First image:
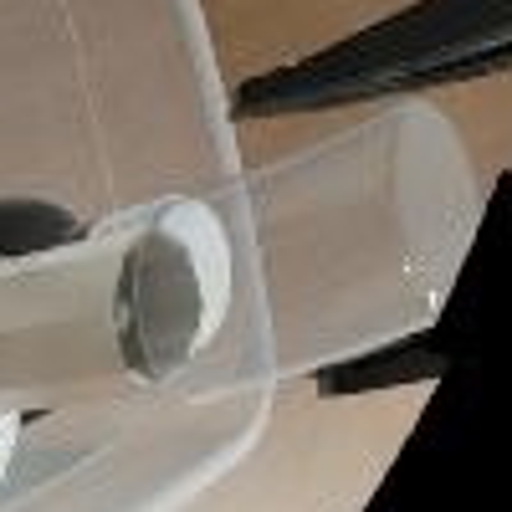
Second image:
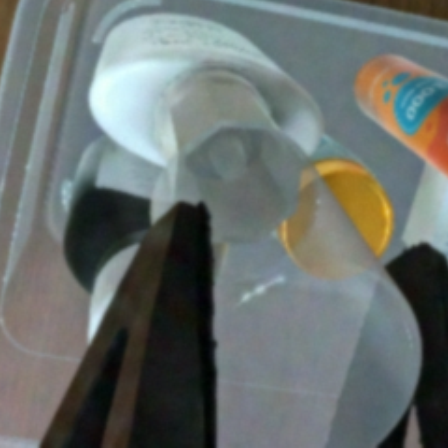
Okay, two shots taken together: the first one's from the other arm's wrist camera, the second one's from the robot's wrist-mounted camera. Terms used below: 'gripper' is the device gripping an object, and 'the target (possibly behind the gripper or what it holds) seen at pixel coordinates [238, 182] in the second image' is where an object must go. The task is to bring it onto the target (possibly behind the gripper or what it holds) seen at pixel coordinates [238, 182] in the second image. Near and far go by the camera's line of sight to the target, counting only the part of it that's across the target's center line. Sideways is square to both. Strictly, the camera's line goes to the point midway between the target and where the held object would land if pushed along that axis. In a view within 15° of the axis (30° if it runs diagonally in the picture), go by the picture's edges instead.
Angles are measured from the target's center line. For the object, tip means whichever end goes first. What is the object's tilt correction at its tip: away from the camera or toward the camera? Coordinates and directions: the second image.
The tip needs 6° away from the camera.
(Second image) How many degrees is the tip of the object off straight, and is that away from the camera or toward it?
6°, toward the camera
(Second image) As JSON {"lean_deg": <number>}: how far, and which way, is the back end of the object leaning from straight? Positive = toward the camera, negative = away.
{"lean_deg": -6}
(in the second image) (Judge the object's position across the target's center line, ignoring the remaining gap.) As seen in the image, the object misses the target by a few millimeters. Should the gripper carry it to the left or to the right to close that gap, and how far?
To the right, 1.9 mm
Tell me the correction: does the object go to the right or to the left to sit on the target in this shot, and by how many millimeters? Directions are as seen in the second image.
To the right, 1.9 millimeters
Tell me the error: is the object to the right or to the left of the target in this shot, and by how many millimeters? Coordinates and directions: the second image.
To the left, 1.9 millimeters
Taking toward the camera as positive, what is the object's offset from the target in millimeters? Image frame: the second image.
-1.5 mm
